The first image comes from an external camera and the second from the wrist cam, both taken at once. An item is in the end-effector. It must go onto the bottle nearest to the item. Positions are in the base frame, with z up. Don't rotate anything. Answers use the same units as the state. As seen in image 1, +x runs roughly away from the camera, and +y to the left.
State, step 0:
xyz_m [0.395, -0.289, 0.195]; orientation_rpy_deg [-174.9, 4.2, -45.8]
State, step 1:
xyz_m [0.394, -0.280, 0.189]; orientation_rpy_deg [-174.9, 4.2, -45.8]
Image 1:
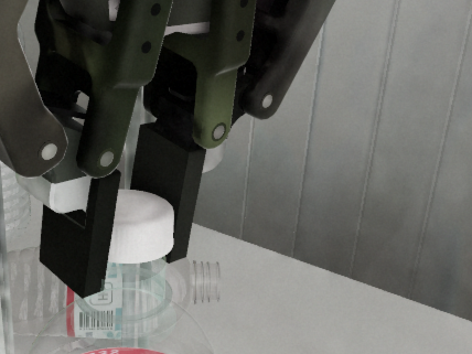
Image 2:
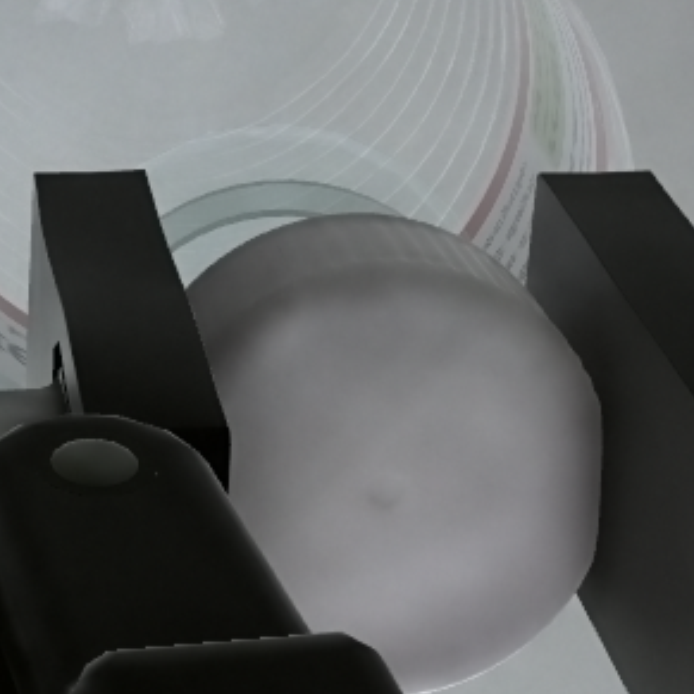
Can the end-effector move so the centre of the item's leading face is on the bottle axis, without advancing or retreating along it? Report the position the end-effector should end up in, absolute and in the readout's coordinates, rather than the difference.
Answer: [0.390, -0.280, 0.189]
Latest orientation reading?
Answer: [-174.9, 4.2, -45.8]
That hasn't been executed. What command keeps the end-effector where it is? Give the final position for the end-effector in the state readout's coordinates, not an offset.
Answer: [0.394, -0.280, 0.189]
